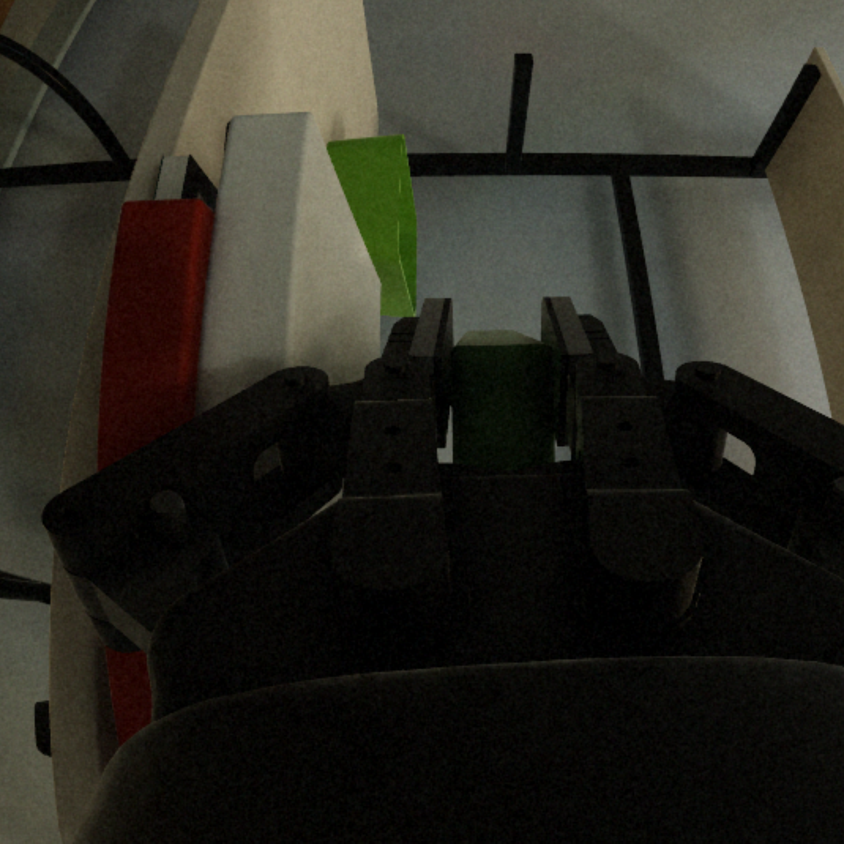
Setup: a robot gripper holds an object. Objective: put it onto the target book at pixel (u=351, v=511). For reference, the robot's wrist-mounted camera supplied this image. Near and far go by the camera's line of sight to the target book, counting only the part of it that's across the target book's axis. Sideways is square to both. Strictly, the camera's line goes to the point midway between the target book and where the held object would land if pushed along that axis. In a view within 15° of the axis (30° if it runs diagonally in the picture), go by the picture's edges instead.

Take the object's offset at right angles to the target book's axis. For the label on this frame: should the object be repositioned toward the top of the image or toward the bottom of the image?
Top
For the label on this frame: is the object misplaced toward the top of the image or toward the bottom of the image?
Bottom
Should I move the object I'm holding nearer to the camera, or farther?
I should move it nearer.
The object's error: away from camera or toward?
Away from the camera.
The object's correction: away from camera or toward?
Toward the camera.
